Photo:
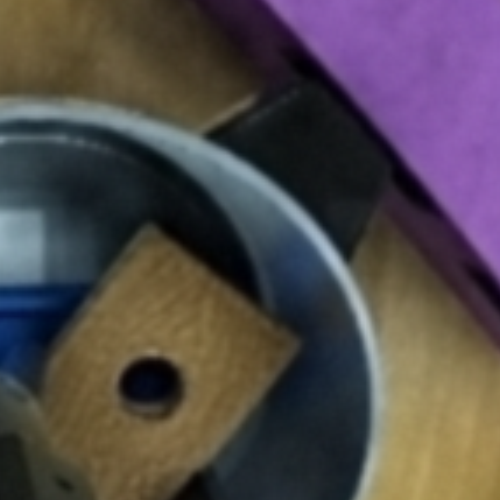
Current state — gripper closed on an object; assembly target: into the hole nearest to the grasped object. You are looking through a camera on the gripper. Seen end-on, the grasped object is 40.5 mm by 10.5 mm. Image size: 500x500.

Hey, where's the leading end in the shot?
(227, 281)
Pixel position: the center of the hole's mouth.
(363, 134)
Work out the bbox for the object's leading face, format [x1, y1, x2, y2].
[147, 219, 306, 341]
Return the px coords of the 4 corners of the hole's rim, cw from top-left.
(288, 60), (310, 61), (434, 208), (407, 197)
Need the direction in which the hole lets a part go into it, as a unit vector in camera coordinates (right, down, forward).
[0.70, -0.72, 0.03]
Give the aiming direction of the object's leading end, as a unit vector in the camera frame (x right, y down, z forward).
[0.61, -0.79, 0.06]
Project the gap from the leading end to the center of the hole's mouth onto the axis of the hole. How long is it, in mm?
40.9 mm
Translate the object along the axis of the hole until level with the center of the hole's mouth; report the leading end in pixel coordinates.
(361, 139)
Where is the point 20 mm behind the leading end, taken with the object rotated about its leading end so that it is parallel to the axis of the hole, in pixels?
(159, 349)
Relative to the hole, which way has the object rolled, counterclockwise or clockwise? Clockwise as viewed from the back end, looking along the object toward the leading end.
counterclockwise
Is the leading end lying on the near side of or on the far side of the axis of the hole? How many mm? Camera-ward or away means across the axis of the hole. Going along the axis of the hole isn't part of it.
Hard to tell from this view: probably between 2.0 mm to the far side and 14.0 mm to the far side. A closer look or another angle would help.
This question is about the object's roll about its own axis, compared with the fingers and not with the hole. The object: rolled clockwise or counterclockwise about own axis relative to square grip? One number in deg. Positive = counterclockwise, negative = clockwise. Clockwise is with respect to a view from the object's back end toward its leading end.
+1
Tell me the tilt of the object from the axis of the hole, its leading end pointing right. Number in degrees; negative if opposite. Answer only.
-7
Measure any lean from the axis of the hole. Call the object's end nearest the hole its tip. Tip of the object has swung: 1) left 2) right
1
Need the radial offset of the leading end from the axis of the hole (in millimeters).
4.3
